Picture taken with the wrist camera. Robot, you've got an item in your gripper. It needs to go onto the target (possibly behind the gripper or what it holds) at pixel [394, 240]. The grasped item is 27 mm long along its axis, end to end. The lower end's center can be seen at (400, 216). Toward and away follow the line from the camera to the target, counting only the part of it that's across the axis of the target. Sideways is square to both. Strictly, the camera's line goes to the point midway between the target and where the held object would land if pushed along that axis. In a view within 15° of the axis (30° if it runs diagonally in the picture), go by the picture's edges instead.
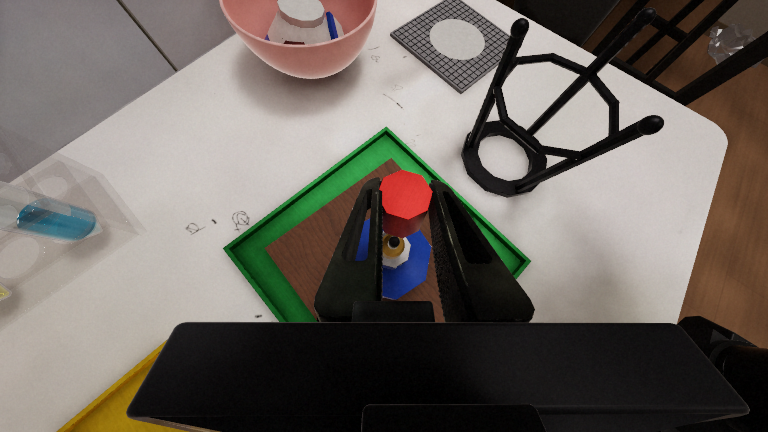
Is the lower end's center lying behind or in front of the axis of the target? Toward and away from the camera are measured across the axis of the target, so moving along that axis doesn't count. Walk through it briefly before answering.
Lower end at (400, 216), target at (394, 240)
Gap along the axis ≈ 19.2 mm
Pushed straight on, it lands at (396, 226)
Its miss has a component of 14.3 px away from the viewer
Scale that way ≈ 1.55 px/mm
Offset = 14.3 / 1.55 = 9.2 mm
=> Behind

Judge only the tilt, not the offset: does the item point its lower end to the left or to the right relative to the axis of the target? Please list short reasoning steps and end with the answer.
Lower end at (400, 216)
20 mm back along its center line: (403, 200)
If it were straight, that would be at (405, 203)
The difference has a component of 3.0 px to the left
At about 2.09 px/mm, that's 3.0 / 2.09 = 1.4 mm
Its top leans asin(1.4 / 20) = 4° that way, so its lower end points to the right
=> Right

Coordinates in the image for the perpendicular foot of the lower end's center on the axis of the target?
(398, 233)
